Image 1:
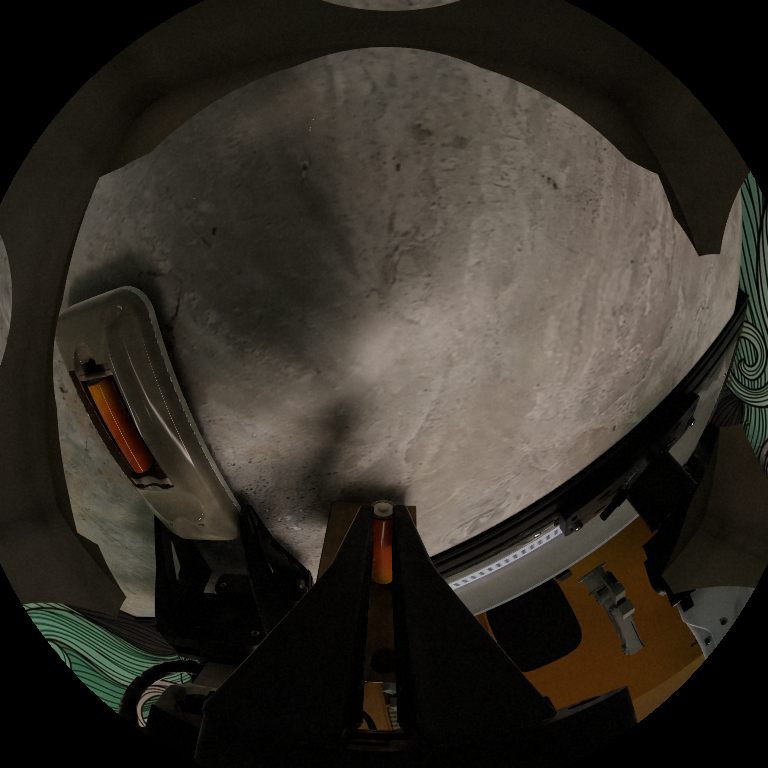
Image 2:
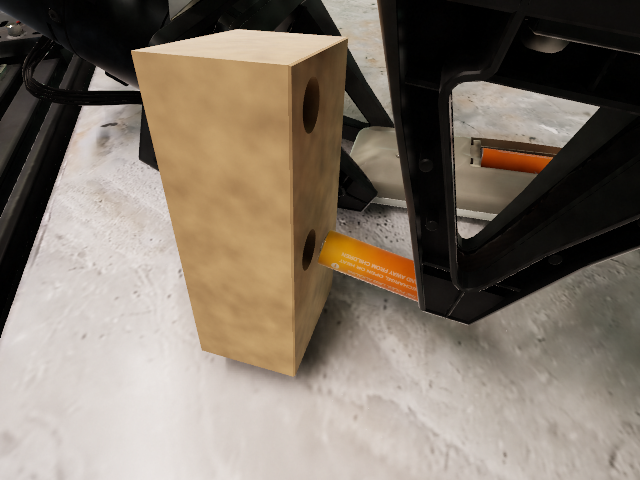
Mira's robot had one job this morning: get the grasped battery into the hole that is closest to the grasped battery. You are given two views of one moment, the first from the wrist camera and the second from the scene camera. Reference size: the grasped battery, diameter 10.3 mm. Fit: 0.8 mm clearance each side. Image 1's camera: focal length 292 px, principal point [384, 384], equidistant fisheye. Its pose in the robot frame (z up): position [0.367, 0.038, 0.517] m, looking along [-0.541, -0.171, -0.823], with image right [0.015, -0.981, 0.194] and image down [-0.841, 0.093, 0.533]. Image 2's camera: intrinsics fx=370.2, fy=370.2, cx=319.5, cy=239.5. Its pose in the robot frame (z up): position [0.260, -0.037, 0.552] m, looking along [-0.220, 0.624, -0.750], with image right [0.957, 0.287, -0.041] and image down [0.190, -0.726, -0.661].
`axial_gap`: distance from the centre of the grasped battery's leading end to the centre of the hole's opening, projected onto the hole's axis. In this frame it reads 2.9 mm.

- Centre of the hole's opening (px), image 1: [389, 577]
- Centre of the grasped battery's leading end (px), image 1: [383, 575]
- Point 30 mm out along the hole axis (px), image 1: [391, 551]
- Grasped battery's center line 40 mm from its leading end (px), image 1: [383, 515]
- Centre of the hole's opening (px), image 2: [309, 249]
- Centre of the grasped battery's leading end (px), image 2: [322, 245]
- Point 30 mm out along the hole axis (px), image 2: [418, 272]
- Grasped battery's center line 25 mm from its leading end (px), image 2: [405, 277]
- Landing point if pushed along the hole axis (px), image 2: [312, 243]
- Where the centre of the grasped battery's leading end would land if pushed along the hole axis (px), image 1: [383, 577]

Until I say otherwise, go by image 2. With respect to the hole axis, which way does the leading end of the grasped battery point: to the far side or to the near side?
Near side

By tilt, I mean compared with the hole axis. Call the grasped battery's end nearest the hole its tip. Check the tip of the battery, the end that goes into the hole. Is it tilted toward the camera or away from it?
Toward the camera

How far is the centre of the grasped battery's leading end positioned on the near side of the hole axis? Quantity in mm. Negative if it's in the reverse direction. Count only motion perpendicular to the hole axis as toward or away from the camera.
-2.1

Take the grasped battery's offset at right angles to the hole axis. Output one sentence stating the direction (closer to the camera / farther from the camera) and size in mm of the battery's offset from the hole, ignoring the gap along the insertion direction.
The battery is 2.1 mm farther from the camera.

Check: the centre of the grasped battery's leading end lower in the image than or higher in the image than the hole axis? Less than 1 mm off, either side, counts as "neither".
Higher

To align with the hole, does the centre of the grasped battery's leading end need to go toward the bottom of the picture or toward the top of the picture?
Down
